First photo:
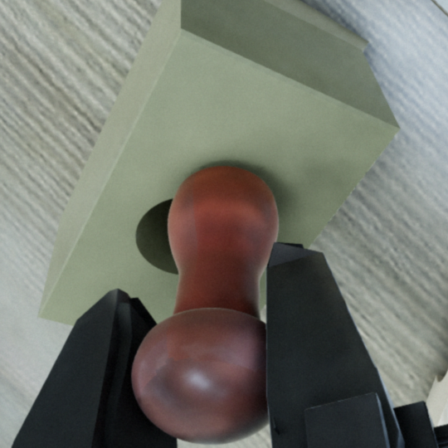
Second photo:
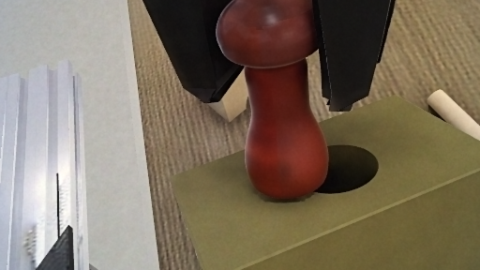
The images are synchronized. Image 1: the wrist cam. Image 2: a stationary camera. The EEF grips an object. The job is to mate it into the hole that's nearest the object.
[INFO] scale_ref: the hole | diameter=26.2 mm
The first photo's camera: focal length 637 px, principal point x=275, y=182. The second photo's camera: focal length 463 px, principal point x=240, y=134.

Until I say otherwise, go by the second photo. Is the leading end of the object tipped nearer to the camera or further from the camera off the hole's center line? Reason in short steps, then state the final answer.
Leading end at x=288, y=174
50 mm back along its center line: x=269, y=17
If it were straight, that would be at x=255, y=15
The difference has a component of 3.5 px nearer to the camera
At about 1.07 px/mm, that's 3.5 / 1.07 = 3.3 mm
Its tail end leans asin(3.3 / 50) = 4° that way, so its leading end points further from the camera
Answer: further
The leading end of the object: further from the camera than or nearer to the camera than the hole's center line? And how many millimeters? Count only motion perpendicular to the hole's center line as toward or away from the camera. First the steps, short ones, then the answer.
The second photo: leading end at x=288, y=174, hole at x=334, y=167
The first photo: leading end at x=224, y=205, hole at x=189, y=237
Let g be the gap along the axis, d the offset away from the second photo's camera, and s the offset to the right in the second photo
s ≈ -14.4 mm
In the second photo it looks -0.3 mm out along the axis: 0.82 g + 0.57 d + 0.03 s = -0.3
In the first photo it looks 8.2 mm across the axis (right is positive): 0.7 d - 0.72 s = 8.2
Solving: g = 2.3 mm, d = -3.1 mm
Answer: nearer, 3.1 mm
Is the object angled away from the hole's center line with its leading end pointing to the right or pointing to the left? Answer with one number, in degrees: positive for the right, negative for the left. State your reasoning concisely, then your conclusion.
Leading end at x=288, y=174
50 mm back along its center line: x=269, y=17
If it were straight, that would be at x=255, y=15
The difference has a component of 13.6 px to the right
At about 3.97 px/mm, that's 13.6 / 3.97 = 3.4 mm
Its tail end leans asin(3.4 / 50) = 4° that way, so its leading end points to the left
Answer: -4
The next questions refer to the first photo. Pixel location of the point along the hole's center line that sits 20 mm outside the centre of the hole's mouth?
x=190, y=298
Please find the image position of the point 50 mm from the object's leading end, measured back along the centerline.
x=211, y=390
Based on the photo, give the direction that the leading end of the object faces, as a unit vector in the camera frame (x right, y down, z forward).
[-0.02, -0.61, 0.79]
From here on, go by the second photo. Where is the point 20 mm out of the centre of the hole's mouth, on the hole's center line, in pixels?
x=326, y=111
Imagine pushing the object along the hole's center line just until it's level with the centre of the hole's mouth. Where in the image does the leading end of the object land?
x=289, y=180
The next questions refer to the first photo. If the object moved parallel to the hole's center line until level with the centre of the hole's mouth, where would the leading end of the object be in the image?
x=224, y=199
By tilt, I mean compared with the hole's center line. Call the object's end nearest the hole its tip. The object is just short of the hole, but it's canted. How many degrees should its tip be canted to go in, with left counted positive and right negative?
+5°
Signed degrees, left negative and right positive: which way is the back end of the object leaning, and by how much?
-5°
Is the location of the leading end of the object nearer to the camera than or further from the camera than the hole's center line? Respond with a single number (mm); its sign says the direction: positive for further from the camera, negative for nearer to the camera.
-11.8
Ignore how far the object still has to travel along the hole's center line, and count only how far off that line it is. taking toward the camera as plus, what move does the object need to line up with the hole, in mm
-11.8 mm
